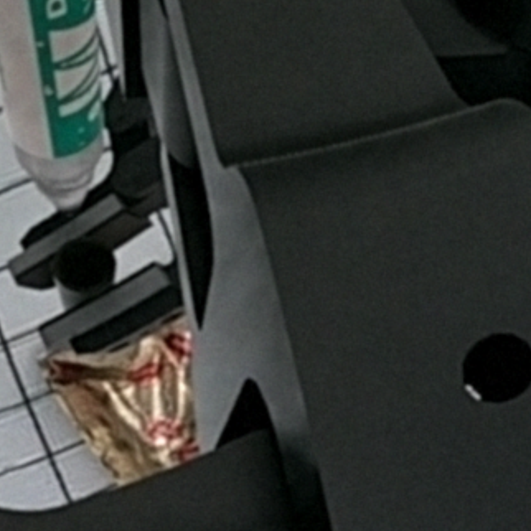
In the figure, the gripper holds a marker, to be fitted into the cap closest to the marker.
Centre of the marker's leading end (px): (69, 212)
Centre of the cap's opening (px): (84, 263)
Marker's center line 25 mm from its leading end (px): (60, 154)
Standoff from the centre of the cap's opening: 39.9 mm
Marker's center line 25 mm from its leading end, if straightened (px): (63, 158)
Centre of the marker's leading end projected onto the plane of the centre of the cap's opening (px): (76, 273)
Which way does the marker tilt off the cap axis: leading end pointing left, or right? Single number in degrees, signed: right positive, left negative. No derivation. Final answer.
1
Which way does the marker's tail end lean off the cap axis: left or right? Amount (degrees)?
1° left
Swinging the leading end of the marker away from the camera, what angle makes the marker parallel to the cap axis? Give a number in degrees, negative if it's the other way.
2
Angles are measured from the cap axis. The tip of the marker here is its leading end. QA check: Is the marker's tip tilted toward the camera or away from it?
The tip is tilted 2° toward the camera.
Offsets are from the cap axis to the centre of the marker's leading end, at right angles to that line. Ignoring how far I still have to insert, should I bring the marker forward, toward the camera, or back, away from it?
I should bring it back.
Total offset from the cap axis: 3.3 mm
